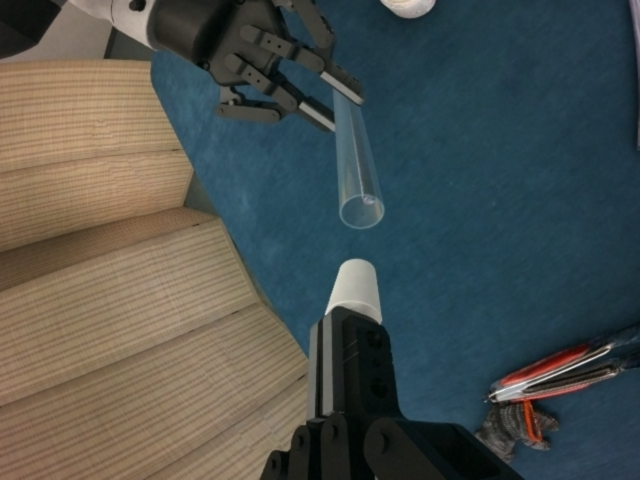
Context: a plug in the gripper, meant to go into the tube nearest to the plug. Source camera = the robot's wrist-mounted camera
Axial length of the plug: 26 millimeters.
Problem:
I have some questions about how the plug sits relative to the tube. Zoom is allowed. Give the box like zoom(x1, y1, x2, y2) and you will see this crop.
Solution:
zoom(280, 200, 480, 400)
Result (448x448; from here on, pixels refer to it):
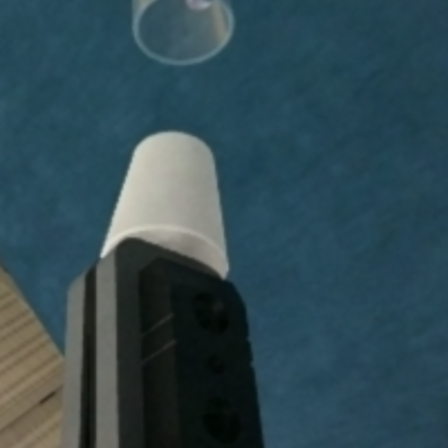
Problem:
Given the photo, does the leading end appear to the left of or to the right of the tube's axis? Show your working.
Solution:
Leading end at (173, 159), tube at (184, 28)
Gap along the axis ≈ 27.4 mm
Pushed straight in, it lands at (165, 61)
Its miss has a component of 21.7 px to the left
Scale that way ≈ 4.73 px/mm
Offset = 21.7 / 4.73 = 4.6 mm
=> Left
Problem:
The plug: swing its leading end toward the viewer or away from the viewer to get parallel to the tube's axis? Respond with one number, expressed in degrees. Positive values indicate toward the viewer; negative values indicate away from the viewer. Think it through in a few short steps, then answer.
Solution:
If it were straight, the plug would be seen about 50° from end-on
It's seen about 44° from end-on
Its tail end leans 50 - 44 = 6° toward the viewer, so its leading end points away from the viewer
=> 6
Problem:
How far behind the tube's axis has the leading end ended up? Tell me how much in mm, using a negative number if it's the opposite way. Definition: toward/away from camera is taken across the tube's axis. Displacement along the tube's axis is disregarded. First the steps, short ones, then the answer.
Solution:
Leading end at (173, 159), tube at (184, 28)
Gap along the axis ≈ 27.4 mm
Pushed straight in, it lands at (165, 61)
Its miss has a component of 30.8 px away from the viewer
Scale that way ≈ 3.58 px/mm
Offset = 30.8 / 3.58 = 8.6 mm
=> 8.6
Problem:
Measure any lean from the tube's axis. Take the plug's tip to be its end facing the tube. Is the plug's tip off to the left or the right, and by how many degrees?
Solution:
The right, 6°
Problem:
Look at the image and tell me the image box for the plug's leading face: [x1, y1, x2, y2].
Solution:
[133, 128, 214, 187]
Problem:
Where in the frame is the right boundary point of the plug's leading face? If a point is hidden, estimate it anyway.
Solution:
(214, 158)
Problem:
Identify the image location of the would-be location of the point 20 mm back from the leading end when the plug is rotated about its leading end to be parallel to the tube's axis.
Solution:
(180, 248)
